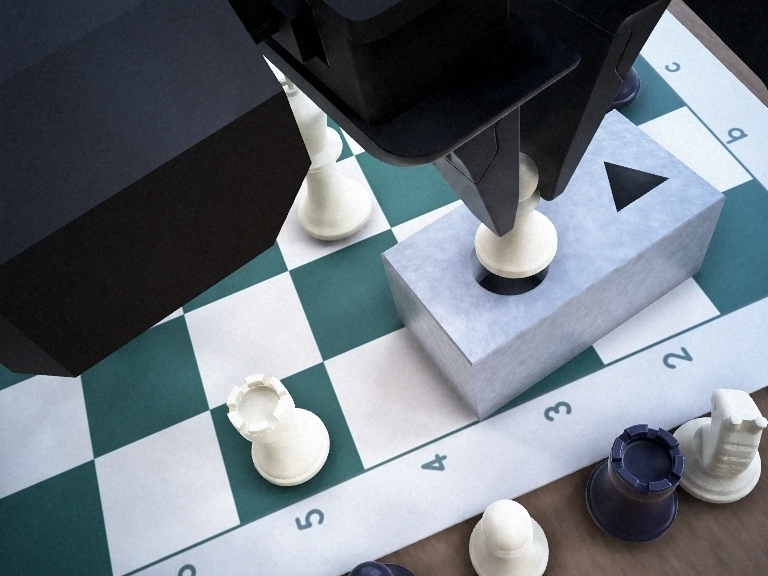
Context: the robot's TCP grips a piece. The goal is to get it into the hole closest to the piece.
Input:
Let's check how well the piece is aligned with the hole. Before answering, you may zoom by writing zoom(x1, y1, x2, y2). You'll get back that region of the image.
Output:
zoom(440, 180, 610, 350)
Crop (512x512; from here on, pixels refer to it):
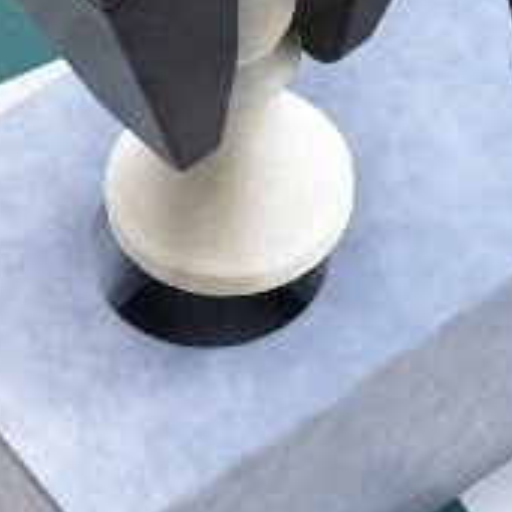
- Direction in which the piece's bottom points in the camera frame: [0.18, 0.54, 0.82]
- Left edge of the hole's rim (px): (88, 249)
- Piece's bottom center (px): (228, 200)
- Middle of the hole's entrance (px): (209, 245)
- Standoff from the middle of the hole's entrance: 9 mm
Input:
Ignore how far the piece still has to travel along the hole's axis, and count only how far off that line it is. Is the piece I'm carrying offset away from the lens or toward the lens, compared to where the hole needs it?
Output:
It's offset toward the lens.
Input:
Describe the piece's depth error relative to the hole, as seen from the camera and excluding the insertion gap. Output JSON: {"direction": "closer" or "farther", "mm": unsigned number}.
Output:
{"direction": "closer", "mm": 2}
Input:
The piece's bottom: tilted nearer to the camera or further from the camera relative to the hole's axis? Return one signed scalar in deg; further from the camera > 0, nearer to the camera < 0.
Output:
-1
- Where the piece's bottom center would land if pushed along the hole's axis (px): (229, 261)
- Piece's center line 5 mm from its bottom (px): (226, 165)
